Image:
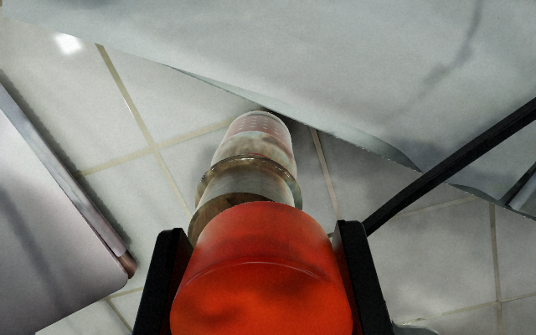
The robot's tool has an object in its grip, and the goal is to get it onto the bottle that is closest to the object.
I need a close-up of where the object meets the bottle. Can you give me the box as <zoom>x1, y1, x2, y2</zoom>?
<zoom>120, 75, 380, 335</zoom>
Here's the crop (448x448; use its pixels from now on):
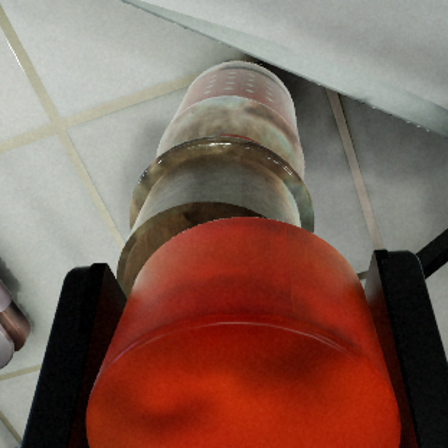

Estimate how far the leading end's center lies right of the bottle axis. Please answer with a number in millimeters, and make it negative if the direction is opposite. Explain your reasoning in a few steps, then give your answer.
Leading end at (248, 320), bottle at (212, 286)
Gap along the axis ≈ 9.1 mm
Pushed straight on, it lands at (249, 288)
Its miss has a component of 37.5 px right
Scale that way ≈ 5.06 px/mm
Offset = 37.5 / 5.06 = 7.4 mm
Answer: +7.4

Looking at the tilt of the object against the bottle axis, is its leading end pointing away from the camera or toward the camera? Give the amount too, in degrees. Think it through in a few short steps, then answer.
Leading end at (248, 320)
20 mm back along its center line: (243, 415)
If it were straight, that would be at (244, 416)
The difference has a component of 0.7 px toward the camera
At about 5.06 px/mm, that's 0.7 / 5.06 = 0.1 mm
Its rear end leans asin(0.1 / 20) = 0° that way
Answer: 0°

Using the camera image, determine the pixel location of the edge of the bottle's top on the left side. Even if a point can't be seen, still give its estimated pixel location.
(115, 277)

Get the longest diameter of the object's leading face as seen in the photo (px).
237 px

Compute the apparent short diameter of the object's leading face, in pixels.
191 px

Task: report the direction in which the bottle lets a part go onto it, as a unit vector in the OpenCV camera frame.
[0.02, -0.39, 0.92]

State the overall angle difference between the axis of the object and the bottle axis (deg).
0°
